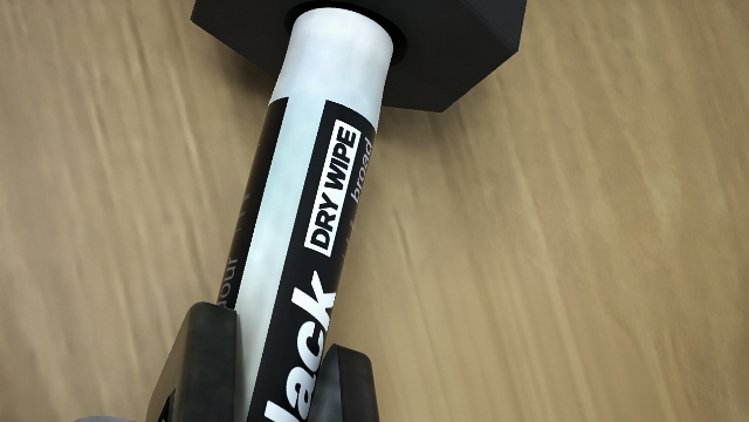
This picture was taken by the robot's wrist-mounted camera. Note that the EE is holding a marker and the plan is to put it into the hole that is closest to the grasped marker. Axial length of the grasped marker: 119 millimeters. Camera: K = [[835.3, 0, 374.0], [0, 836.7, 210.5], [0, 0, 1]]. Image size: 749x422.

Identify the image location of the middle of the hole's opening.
x=345, y=37

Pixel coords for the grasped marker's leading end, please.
x=343, y=37

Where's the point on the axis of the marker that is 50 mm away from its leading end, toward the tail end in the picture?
x=277, y=299

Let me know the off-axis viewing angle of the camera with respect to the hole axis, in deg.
61°

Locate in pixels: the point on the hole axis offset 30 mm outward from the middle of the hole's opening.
x=309, y=182

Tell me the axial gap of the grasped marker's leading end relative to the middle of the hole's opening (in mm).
4 mm

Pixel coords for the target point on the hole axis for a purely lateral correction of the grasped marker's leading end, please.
x=341, y=54

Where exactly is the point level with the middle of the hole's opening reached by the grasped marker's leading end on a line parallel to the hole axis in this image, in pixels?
x=348, y=19

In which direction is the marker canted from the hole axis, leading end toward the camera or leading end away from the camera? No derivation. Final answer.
away

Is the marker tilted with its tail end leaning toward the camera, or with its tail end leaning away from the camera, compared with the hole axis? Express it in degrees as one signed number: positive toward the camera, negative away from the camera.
3

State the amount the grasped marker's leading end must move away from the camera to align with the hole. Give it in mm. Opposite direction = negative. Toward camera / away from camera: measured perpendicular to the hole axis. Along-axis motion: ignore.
6
